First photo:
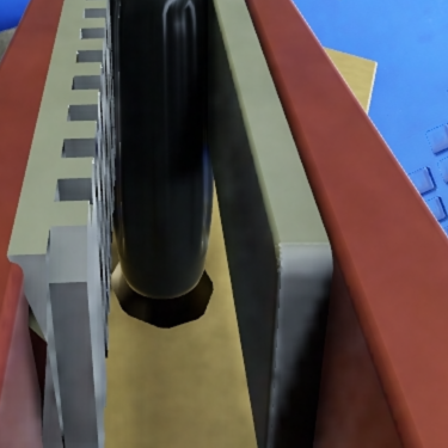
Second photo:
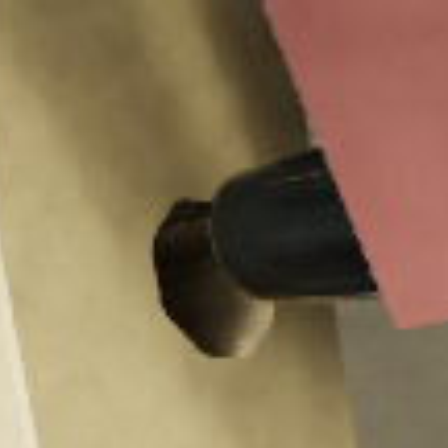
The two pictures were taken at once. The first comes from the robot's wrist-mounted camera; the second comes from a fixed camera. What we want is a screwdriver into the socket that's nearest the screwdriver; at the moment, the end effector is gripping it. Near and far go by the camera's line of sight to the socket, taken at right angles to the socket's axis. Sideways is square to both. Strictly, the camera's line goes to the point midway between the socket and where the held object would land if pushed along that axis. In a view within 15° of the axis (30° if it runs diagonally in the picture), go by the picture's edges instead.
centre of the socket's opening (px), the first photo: (162, 283)
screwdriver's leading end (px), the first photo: (163, 278)
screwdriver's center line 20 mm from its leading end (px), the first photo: (160, 130)
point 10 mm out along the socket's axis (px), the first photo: (172, 222)
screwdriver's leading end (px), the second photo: (236, 239)
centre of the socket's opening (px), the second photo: (215, 279)
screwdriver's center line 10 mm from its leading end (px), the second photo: (343, 224)
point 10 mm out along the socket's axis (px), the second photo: (304, 255)
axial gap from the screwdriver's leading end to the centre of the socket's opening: 0.36 cm
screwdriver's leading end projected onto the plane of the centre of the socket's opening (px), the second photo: (205, 248)
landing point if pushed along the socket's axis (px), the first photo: (159, 299)
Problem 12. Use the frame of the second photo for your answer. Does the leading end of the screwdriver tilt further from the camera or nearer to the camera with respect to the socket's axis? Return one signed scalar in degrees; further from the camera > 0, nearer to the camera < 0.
-8
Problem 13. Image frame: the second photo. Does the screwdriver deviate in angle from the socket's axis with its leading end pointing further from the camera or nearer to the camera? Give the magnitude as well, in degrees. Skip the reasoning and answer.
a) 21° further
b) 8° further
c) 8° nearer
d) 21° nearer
c
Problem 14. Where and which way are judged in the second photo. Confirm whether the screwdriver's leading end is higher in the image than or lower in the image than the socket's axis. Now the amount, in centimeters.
0.25 cm higher
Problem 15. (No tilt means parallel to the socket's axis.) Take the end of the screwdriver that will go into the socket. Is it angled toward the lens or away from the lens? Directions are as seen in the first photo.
Toward the lens
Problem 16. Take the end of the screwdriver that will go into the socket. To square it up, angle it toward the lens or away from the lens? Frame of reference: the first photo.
Away from the lens
